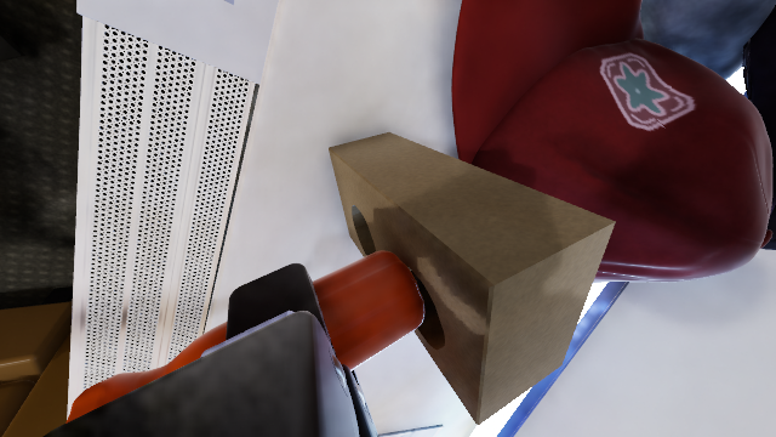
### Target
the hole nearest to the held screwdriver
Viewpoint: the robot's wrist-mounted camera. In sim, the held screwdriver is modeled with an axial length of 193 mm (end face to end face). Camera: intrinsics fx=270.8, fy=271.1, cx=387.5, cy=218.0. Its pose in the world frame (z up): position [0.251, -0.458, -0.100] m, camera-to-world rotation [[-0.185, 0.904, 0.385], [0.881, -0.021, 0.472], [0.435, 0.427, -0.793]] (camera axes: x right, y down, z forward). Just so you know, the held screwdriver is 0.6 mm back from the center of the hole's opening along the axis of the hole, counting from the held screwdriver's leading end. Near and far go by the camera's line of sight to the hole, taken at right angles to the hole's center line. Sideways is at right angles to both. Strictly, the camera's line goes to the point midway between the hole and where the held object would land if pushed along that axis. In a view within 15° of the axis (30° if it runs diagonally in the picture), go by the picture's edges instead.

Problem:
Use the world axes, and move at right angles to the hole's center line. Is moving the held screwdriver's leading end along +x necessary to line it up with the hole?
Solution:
Yes

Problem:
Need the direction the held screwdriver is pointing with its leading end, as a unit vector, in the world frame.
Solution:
[-0.36, 0.93, -0.06]

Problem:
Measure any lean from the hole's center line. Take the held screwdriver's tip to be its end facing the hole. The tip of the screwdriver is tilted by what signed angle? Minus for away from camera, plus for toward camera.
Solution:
-2°

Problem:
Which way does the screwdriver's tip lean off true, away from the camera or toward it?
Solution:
Away

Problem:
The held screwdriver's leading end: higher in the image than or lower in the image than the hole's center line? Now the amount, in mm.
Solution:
Higher, 8.4 mm

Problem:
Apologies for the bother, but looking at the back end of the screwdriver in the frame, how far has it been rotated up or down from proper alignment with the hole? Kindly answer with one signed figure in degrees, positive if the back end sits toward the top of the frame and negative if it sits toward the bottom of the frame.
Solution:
-4°

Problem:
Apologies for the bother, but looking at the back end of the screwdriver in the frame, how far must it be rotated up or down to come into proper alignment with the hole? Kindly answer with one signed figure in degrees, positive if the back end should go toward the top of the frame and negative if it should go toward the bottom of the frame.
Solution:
+4°
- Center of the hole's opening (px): (418, 306)
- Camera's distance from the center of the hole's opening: 9.9 cm
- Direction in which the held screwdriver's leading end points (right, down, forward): [0.86, -0.37, 0.35]
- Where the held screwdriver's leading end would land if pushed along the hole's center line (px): (408, 283)
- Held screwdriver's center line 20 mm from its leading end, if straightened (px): (353, 308)
